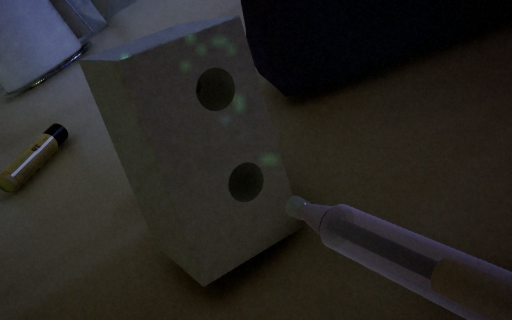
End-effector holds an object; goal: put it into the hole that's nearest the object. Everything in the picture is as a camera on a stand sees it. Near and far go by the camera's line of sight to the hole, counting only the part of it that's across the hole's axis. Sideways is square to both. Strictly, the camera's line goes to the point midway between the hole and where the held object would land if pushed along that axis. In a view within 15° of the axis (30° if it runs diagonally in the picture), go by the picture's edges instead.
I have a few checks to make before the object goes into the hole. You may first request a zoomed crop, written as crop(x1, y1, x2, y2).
crop(160, 10, 460, 310)
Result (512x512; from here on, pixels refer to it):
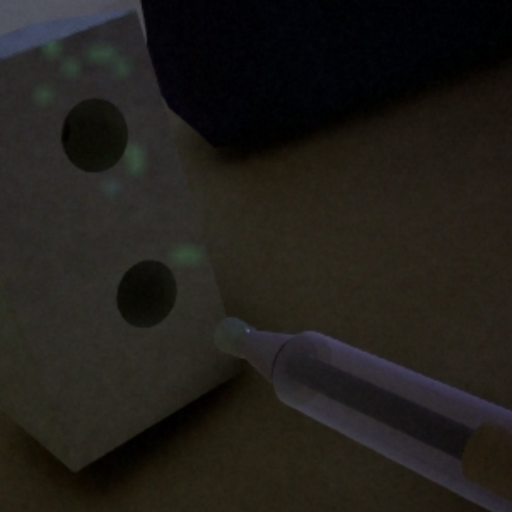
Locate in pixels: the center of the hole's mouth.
[147, 294]
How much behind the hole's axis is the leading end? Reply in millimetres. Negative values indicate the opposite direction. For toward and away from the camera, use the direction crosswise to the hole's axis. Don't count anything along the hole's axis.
-3.8
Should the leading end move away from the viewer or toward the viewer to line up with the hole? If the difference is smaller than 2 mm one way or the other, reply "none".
Away
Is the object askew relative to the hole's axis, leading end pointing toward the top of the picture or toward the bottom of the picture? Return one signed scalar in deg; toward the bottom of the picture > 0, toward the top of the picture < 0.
-1
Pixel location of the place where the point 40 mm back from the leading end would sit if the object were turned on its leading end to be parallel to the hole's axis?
[443, 424]
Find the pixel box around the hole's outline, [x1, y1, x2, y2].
[116, 260, 176, 327]
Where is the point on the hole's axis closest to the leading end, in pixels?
[249, 335]
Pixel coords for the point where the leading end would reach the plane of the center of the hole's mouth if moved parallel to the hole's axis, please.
[128, 292]
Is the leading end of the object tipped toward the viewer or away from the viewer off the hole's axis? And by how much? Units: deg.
Toward, 3°
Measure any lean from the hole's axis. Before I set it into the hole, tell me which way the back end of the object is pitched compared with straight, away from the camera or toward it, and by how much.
Away from the camera by 3°
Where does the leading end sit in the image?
[228, 334]
